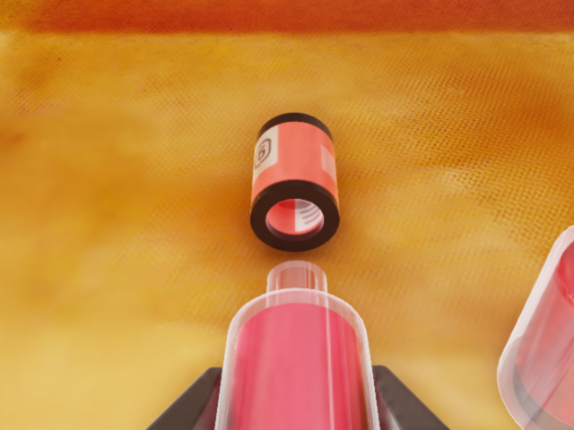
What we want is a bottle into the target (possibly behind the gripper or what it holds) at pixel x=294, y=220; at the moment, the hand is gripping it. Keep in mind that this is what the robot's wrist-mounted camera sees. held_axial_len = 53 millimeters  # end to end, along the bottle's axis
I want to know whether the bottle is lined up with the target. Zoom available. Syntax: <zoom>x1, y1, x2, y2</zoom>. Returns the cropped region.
<zoom>80, 110, 400, 430</zoom>
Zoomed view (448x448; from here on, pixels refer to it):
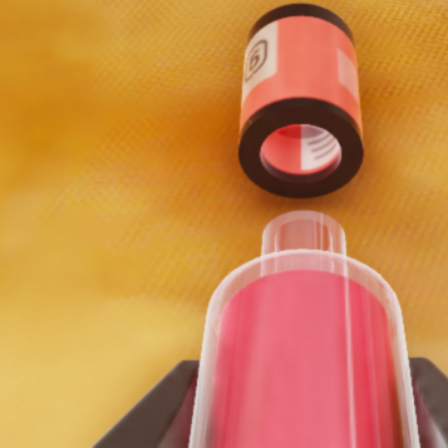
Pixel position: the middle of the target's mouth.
(300, 154)
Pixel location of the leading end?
(303, 238)
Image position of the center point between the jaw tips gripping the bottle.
(304, 394)
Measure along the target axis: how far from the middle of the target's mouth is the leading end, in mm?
17.7 mm
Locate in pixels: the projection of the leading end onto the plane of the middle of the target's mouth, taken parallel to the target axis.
(303, 161)
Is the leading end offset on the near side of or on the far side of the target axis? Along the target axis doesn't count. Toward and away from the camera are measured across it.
far side
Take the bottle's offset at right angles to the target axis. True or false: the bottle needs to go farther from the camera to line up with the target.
False
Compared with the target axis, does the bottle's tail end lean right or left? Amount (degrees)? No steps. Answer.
0°
